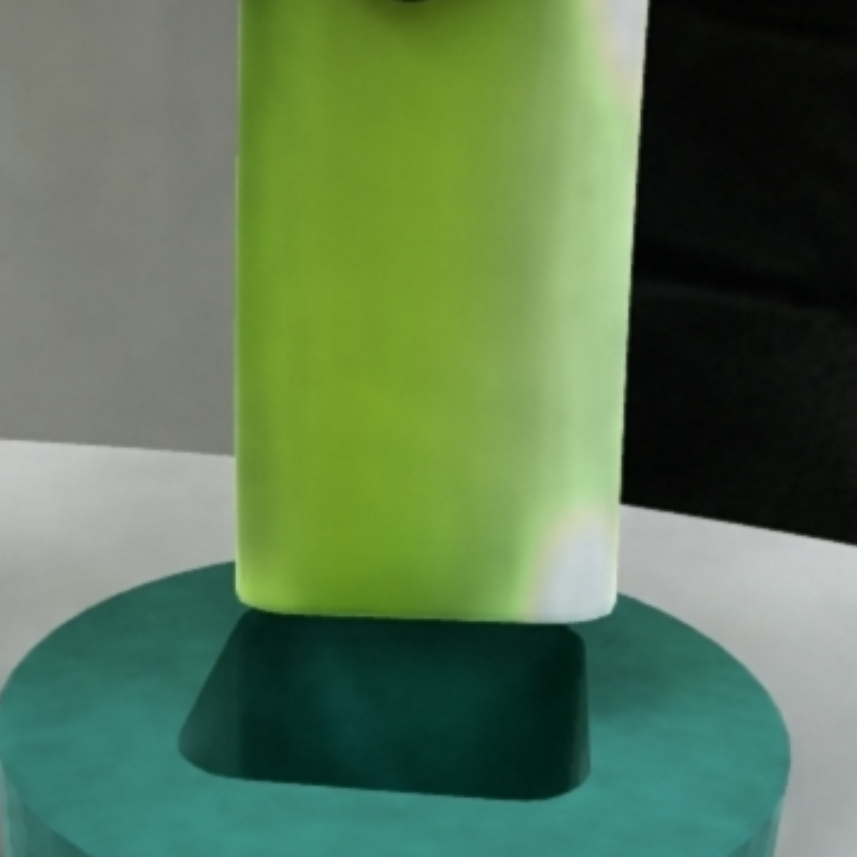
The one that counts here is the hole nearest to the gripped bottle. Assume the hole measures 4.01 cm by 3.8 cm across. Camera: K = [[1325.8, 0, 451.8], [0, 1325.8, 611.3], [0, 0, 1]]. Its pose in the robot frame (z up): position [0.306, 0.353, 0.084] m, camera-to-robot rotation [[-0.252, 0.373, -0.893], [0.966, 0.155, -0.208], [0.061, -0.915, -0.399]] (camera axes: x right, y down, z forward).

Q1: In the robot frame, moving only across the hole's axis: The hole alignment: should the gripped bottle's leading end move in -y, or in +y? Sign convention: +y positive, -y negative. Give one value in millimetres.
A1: 0

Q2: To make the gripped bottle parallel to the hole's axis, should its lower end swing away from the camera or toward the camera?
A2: away

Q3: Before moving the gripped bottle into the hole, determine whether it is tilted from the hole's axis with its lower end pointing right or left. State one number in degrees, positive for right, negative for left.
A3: 2

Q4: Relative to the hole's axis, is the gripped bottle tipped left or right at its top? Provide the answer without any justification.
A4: left

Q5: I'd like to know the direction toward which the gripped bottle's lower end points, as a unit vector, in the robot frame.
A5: [0.19, 0.09, -0.98]

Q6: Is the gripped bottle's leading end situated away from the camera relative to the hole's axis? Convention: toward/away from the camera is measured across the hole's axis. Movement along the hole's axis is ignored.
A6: yes

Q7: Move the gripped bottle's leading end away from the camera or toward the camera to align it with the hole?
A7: toward

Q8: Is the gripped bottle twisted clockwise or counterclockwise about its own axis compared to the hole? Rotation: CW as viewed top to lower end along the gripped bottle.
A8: clockwise

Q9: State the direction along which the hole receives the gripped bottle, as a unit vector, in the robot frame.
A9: [0.00, 0.00, -1.00]

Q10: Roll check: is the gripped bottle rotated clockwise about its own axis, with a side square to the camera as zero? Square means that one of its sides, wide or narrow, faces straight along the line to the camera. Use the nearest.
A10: yes

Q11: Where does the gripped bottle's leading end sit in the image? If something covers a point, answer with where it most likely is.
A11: x=437, y=583

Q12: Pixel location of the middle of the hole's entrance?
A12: x=399, y=686

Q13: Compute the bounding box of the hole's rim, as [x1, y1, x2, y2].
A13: [158, 594, 596, 809]

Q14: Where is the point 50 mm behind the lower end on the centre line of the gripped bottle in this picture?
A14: x=447, y=85

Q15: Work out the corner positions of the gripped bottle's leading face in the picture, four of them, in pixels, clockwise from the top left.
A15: x=220, y=613, x=301, y=550, x=606, y=560, x=619, y=629

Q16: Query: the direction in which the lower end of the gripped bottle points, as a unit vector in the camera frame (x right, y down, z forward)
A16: [-0.02, 0.98, 0.20]

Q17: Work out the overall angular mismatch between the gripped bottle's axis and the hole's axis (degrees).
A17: 12 degrees
